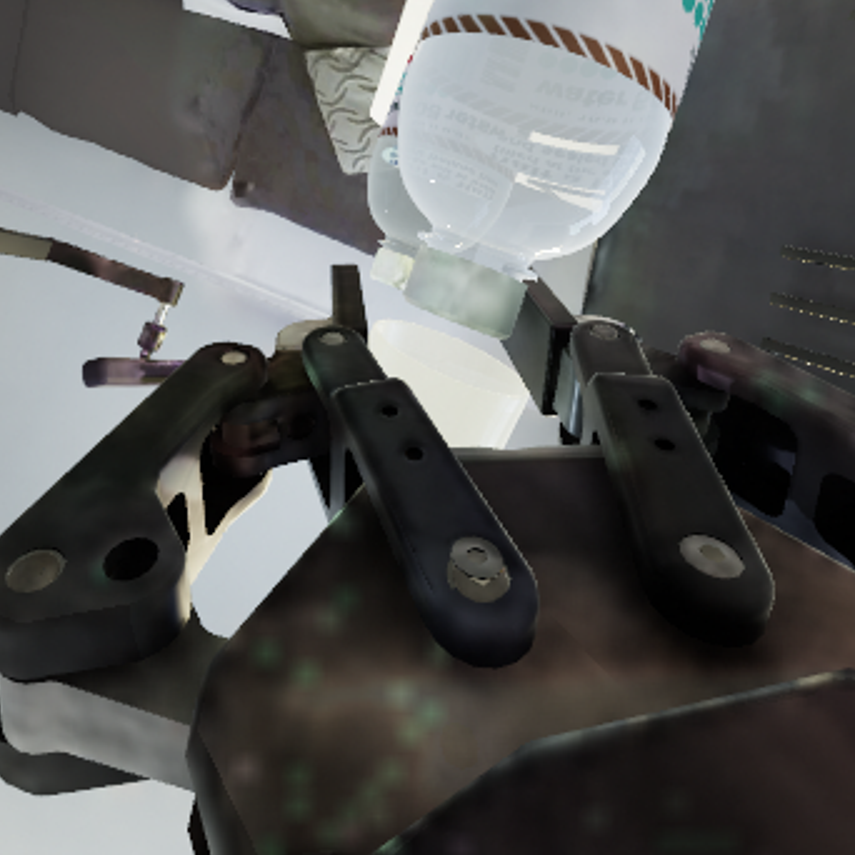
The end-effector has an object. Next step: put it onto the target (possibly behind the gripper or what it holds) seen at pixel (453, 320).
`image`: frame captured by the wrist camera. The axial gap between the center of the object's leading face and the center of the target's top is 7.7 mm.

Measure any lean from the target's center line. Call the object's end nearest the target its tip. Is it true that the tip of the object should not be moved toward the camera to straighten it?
Yes

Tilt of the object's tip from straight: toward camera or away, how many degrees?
Toward, 9.0°

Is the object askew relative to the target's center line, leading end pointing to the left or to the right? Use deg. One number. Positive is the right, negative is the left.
1.6

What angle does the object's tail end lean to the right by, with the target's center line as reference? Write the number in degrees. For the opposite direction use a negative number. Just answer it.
-1.6
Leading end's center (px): [450, 354]
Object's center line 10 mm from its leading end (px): [435, 392]
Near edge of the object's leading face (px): [442, 375]
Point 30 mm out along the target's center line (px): [409, 440]
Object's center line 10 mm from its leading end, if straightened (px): [435, 394]
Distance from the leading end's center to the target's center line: 2.0 mm
